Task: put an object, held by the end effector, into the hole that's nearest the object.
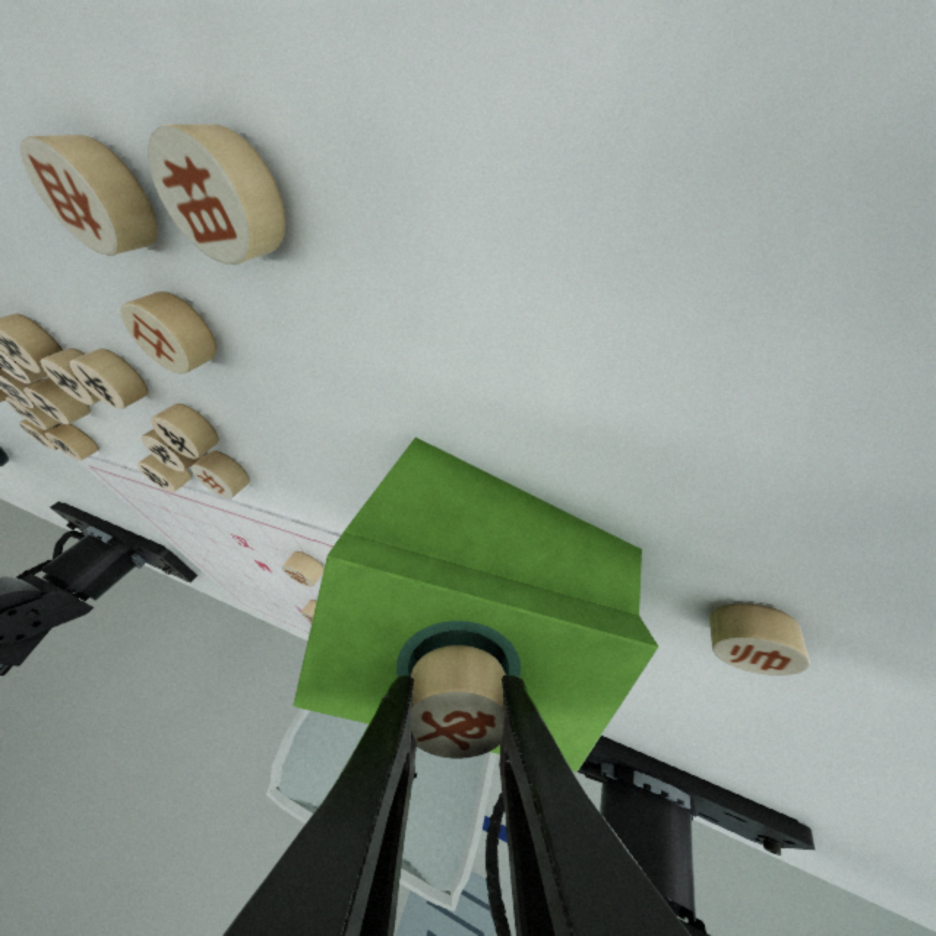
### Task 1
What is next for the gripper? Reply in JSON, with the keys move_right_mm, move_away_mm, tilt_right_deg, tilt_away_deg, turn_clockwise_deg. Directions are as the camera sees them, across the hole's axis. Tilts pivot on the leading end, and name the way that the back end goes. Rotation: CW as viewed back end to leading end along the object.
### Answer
{"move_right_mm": 0.0, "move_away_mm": 1.0, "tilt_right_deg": -1, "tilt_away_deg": -4, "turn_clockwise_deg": 0}
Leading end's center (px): [458, 677]
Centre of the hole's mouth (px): [458, 670]
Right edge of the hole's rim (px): [509, 672]
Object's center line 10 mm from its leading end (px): [457, 716]
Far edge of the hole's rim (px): [457, 707]
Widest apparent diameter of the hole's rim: 101 px
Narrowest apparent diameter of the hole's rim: 76 px
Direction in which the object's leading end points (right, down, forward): [-0.01, -0.39, 0.92]
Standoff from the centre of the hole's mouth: 2.8 mm
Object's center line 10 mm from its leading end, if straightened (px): [456, 714]
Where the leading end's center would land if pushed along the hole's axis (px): [458, 667]
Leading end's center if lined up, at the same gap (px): [458, 679]
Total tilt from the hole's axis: 4.1°
